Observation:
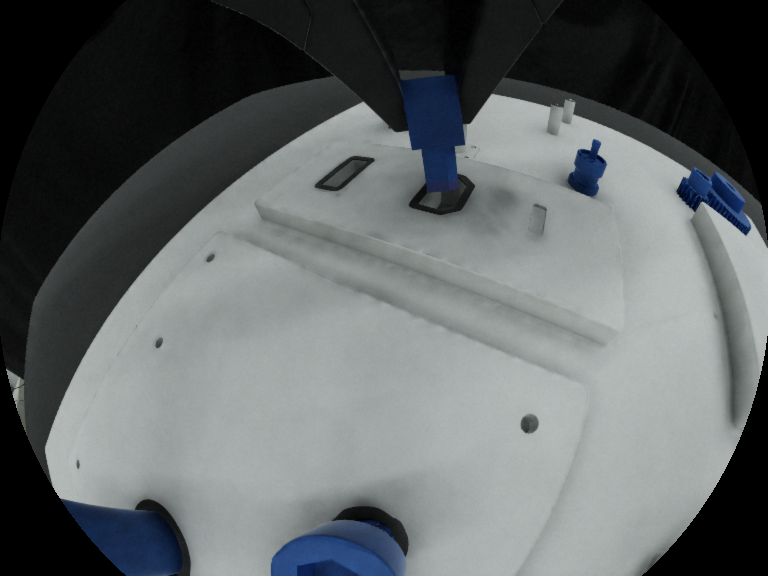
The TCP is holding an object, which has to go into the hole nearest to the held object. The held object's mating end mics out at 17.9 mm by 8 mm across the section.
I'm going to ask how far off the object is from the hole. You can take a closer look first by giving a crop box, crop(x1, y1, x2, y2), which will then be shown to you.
crop(310, 50, 540, 280)
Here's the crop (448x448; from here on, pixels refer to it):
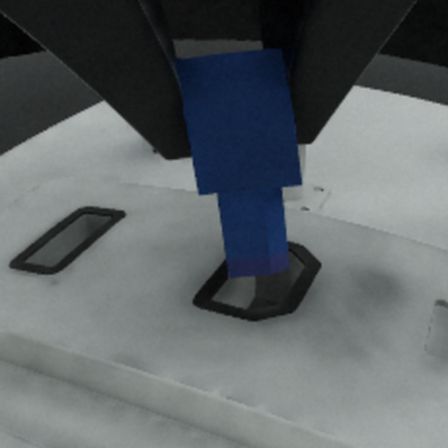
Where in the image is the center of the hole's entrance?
[264, 274]
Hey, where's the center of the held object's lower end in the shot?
[255, 258]
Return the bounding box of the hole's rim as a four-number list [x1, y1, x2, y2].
[214, 241, 305, 308]
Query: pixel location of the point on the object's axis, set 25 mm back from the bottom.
[229, 80]
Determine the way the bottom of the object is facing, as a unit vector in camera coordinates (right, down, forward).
[0.19, 0.80, 0.57]
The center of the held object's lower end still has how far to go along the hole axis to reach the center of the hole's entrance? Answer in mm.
5.3 mm
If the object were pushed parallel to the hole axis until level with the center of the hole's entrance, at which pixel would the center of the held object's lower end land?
[255, 289]
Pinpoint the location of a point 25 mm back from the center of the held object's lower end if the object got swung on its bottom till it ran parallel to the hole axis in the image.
[253, 82]
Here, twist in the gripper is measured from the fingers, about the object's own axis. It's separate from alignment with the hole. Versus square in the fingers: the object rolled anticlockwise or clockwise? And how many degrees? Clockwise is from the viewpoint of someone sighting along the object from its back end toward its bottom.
Clockwise, 2.0°
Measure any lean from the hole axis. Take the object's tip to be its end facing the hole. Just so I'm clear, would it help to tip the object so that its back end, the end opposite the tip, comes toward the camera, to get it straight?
Yes
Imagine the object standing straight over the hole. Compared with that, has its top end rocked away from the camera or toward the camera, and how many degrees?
Away from the camera, 17.0 degrees.
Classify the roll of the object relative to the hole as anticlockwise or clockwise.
Anticlockwise
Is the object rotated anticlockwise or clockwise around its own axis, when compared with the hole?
Anticlockwise
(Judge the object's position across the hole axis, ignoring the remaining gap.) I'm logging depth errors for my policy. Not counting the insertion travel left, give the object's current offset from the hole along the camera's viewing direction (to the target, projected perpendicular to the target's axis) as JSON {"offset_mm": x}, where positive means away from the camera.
{"offset_mm": -4.1}
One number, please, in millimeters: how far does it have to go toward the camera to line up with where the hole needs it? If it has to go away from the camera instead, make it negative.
-4.1 mm
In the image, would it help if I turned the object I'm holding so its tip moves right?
No
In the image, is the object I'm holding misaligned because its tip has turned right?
Yes
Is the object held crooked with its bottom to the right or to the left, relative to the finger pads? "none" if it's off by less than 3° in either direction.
none
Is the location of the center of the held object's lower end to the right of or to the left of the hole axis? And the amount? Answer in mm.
Left, 1.3 mm
